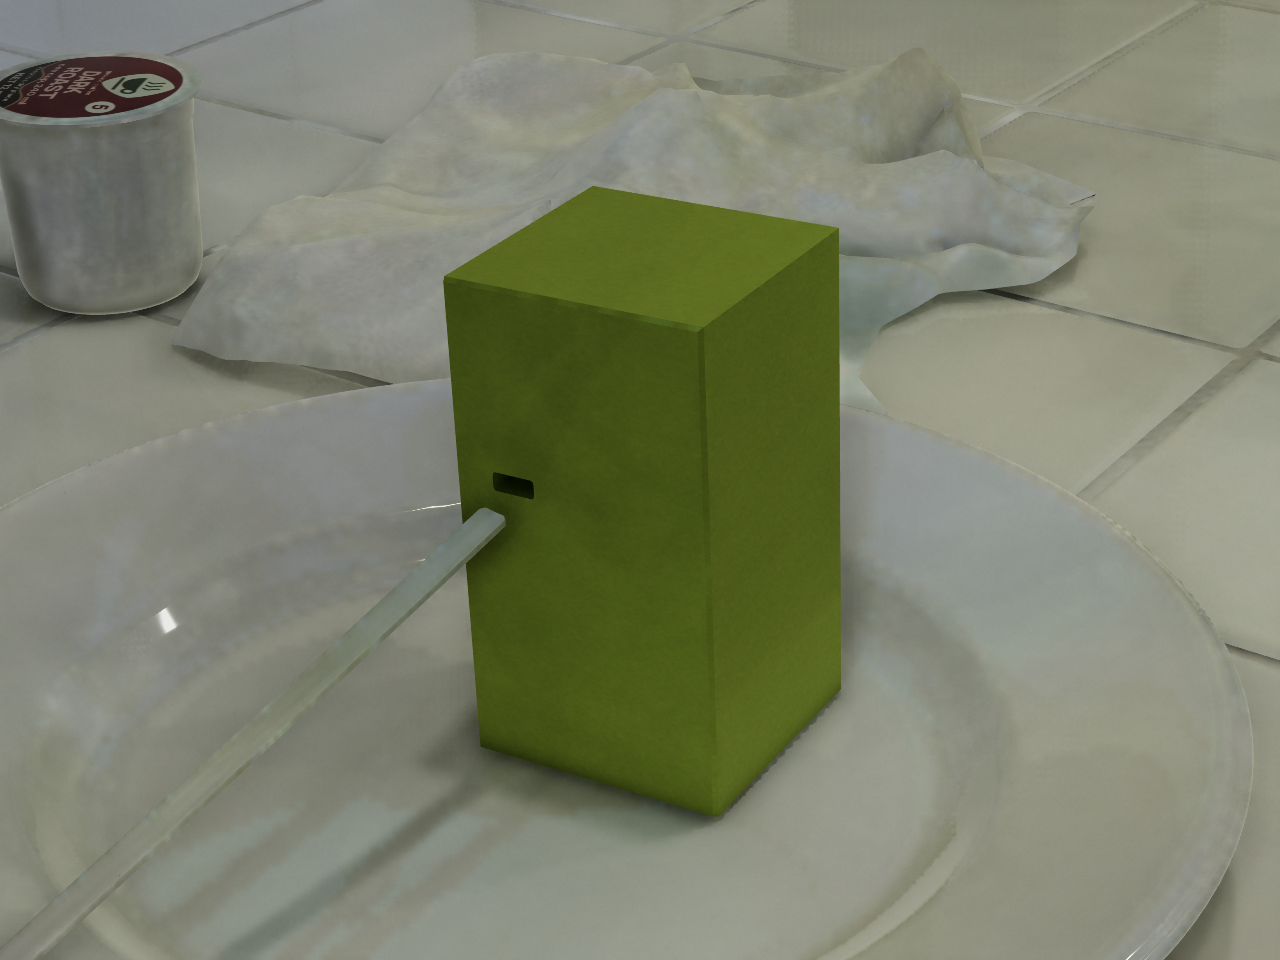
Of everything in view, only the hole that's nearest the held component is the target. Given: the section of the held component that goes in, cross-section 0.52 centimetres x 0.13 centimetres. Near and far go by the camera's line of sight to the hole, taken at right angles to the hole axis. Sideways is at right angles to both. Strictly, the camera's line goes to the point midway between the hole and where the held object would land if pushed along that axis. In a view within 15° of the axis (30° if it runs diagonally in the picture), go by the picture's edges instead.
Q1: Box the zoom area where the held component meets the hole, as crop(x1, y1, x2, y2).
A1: crop(370, 430, 600, 660)
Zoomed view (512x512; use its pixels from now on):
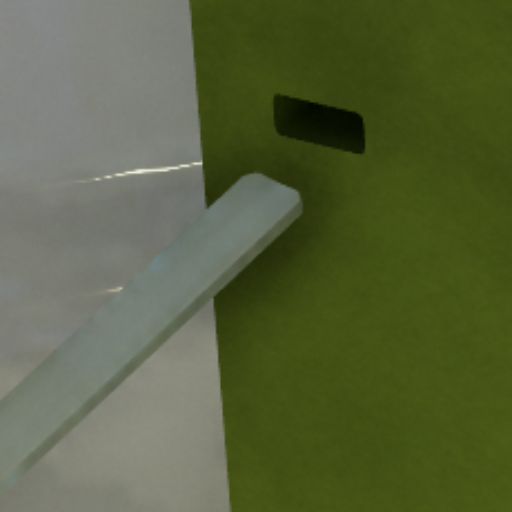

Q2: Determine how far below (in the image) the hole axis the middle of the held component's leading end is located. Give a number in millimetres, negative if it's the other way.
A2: 1.8

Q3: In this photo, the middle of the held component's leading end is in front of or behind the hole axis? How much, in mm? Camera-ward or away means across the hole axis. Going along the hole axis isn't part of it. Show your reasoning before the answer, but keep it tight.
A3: Leading end at (278, 189), hole at (318, 124)
Gap along the axis ≈ 4.0 mm
Pushed straight in, it lands at (313, 162)
Its miss has a component of 27.4 px away from the viewer
Scale that way ≈ 11.43 px/mm
Offset = 27.4 / 11.43 = 2.4 mm
Final answer: Behind, 2.4 mm

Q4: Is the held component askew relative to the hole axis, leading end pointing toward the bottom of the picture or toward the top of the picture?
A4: Up

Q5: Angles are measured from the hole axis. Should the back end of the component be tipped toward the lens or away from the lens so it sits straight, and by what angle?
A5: Toward the lens, 16°
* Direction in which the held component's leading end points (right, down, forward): [0.61, -0.57, 0.55]
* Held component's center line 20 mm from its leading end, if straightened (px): (96, 326)
